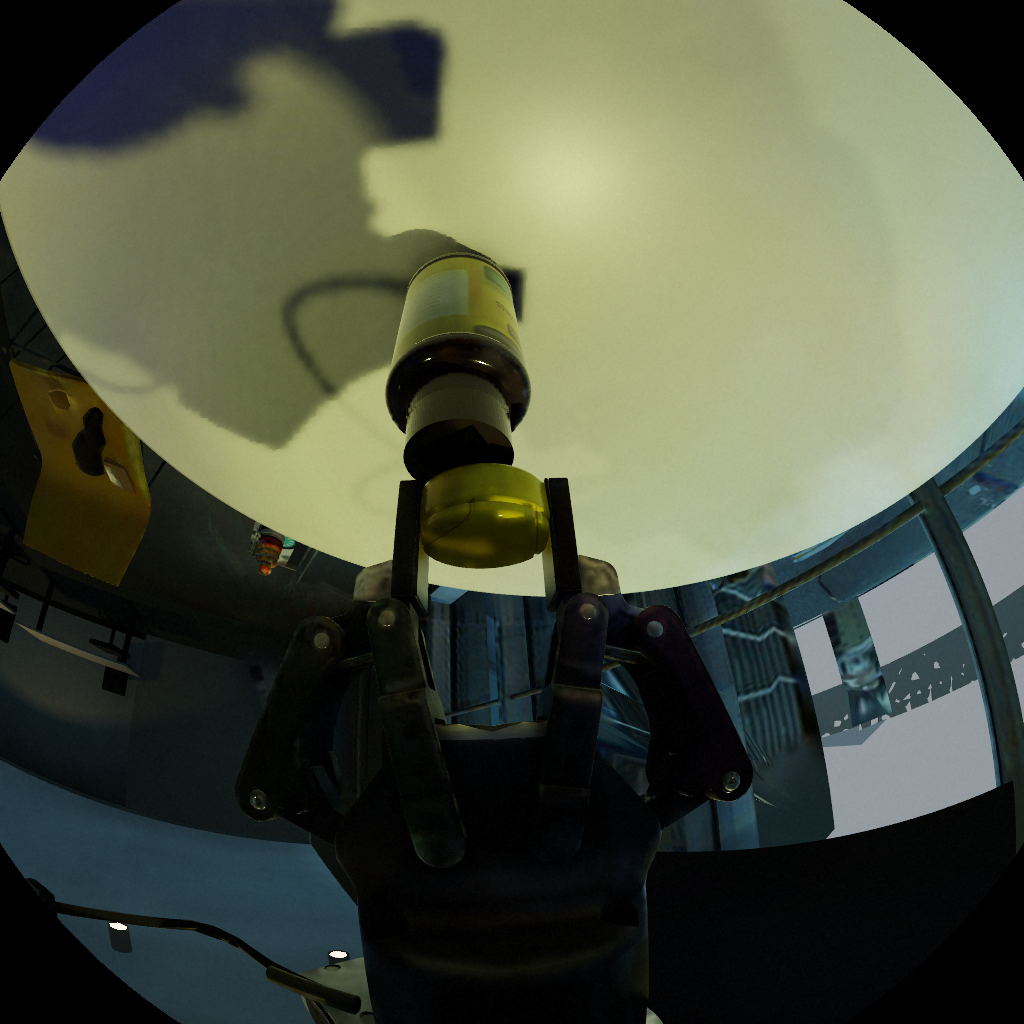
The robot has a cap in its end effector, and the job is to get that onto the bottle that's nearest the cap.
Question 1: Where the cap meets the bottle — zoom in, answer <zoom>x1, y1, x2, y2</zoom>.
<zoom>350, 310, 610, 570</zoom>
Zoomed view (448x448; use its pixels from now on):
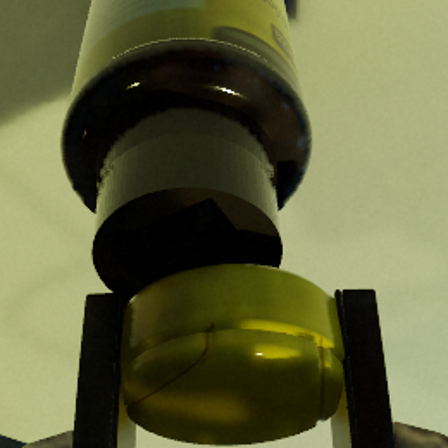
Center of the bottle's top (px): x=187, y=258
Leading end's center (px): x=230, y=327
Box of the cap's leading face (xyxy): [120, 263, 339, 376]
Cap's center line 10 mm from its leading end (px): x=232, y=376
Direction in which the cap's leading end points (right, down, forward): [-0.07, -0.88, 0.48]
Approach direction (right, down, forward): [-0.08, -0.83, 0.56]
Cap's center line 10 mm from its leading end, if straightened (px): x=232, y=373
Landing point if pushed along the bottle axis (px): x=229, y=306

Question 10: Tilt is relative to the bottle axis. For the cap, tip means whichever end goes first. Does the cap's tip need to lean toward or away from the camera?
It needs to lean away from the camera.

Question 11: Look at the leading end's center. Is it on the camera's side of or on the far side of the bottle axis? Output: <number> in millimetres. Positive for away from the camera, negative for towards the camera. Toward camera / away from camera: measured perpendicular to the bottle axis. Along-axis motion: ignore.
14

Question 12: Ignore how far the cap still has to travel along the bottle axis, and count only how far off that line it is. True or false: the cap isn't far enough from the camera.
False
